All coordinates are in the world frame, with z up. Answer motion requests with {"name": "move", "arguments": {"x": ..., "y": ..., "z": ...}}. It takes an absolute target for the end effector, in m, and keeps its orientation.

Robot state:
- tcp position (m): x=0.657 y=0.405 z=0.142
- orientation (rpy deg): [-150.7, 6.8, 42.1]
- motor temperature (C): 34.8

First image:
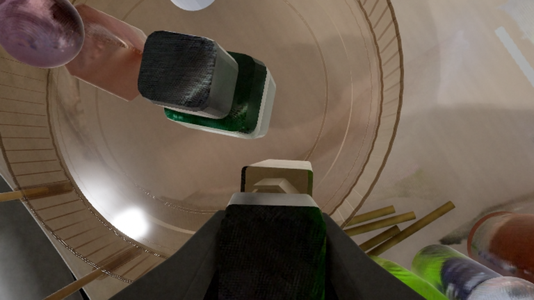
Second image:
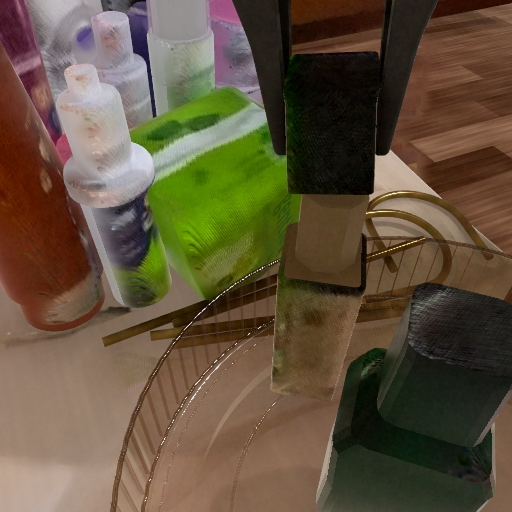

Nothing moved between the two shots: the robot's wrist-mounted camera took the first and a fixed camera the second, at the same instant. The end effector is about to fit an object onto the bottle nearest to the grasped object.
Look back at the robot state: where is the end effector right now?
x=0.657 y=0.405 z=0.142
